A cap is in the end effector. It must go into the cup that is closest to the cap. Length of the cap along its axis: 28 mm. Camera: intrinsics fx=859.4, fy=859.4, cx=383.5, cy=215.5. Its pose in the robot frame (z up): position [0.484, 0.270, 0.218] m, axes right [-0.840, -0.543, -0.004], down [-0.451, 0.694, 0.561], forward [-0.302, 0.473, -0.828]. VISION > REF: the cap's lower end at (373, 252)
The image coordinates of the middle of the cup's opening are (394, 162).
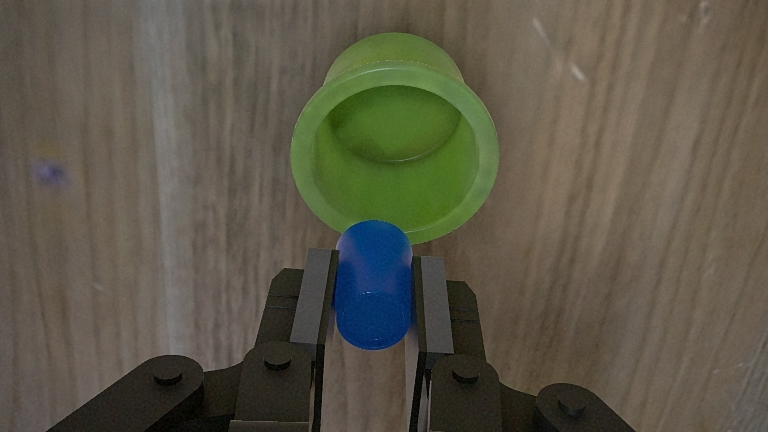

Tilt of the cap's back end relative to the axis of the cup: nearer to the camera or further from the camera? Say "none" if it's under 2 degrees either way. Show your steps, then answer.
Leading end at (373, 252)
20 mm back along its center line: (373, 300)
If it were straight, that would be at (372, 306)
The difference has a component of 5.7 px nearer to the camera
At about 3.49 px/mm, that's 5.7 / 3.49 = 1.6 mm
Its back end leans asin(1.6 / 20) = 5° that way, so its leading end points further from the camera
Answer: Nearer

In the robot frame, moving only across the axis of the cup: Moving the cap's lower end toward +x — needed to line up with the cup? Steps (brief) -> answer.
Move to the right ≈ 4.9 mm, along [-0.84, -0.54, 0.00]
Move further from the camera ≈ -14.8 mm, along [-0.54, 0.84, 0.00]
x: 4.9 × -0.84 + -14.8 × -0.54 = 3.9 mm
Answer: Yes

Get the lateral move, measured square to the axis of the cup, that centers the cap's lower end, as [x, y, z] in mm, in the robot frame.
[3.8, -15.2, 0.0]

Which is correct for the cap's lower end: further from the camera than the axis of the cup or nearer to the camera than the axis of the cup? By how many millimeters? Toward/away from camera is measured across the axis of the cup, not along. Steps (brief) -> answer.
Leading end at (373, 252), cup at (394, 162)
Gap along the axis ≈ 17.3 mm
Pushed straight in, it lands at (374, 212)
Its miss has a component of 49.7 px further from the camera
Scale that way ≈ 3.35 px/mm
Offset = 49.7 / 3.35 = 14.8 mm
Answer: 14.8 mm further

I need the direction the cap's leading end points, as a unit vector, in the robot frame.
[-0.04, 0.07, -1.00]

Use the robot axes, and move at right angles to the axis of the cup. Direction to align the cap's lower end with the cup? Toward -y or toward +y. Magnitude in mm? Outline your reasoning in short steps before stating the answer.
Move to the right ≈ 4.9 mm, along [-0.84, -0.54, 0.00]
Move further from the camera ≈ -14.8 mm, along [-0.54, 0.84, 0.00]
y: 4.9 × -0.54 + -14.8 × 0.84 = -15.1 mm
Answer: 15.1 mm -y
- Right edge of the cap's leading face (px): (412, 252)
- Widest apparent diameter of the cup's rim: 169 px
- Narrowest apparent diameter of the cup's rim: 145 px
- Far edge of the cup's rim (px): (393, 231)
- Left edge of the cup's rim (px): (310, 162)
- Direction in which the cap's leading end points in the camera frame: [0.00, -0.49, 0.87]
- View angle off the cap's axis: 32 degrees
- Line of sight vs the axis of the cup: 31 degrees
